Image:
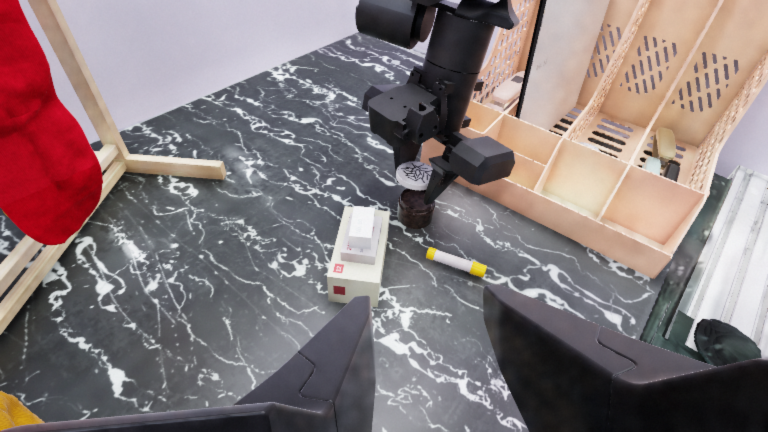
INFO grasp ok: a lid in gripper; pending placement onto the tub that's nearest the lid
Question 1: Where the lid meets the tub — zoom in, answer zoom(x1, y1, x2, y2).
zoom(360, 140, 460, 240)
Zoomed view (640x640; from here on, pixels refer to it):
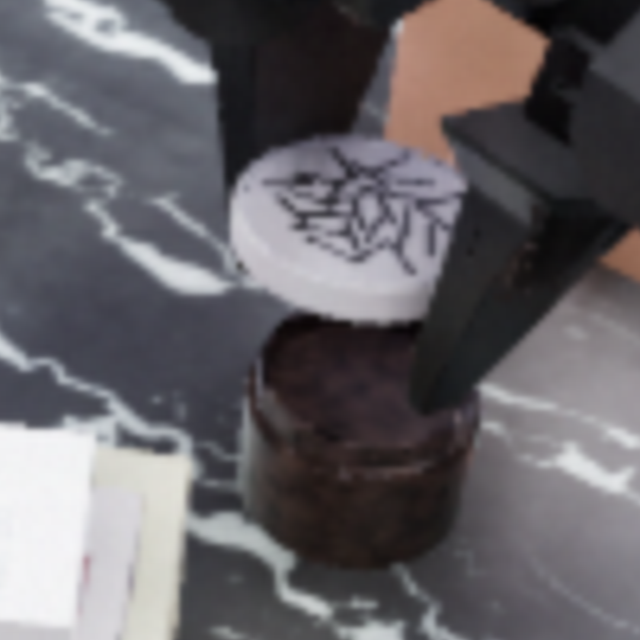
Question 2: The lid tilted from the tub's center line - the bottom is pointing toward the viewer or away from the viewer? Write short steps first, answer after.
If it were straight, the lid would be seen about 50° from end-on
It's seen about 55° from end-on
Its upper end leans 55 - 50 = 5° away from the viewer, so its bottom points toward the viewer
Final answer: toward
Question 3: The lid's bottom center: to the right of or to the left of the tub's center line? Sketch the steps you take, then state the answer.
Bottom at (359, 244), tub at (367, 370)
Gap along the axis ≈ 27.3 mm
Pushed straight on, it lands at (344, 353)
Its miss has a component of 26.3 px to the left
Scale that way ≈ 5.25 px/mm
Offset = 26.3 / 5.25 = 5.0 mm
Final answer: left
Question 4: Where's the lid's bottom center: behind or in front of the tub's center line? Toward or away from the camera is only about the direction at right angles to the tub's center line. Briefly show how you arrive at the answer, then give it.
Bottom at (359, 244), tub at (367, 370)
Gap along the axis ≈ 27.3 mm
Pushed straight on, it lands at (344, 353)
Its miss has a component of 14.0 px away from the viewer
Scale that way ≈ 3.55 px/mm
Offset = 14.0 / 3.55 = 3.9 mm
Final answer: behind
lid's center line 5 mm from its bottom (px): (363, 222)
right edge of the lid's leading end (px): (489, 264)
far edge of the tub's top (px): (378, 298)
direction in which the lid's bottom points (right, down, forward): [-0.08, 0.75, 0.66]
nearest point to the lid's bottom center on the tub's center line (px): (384, 262)
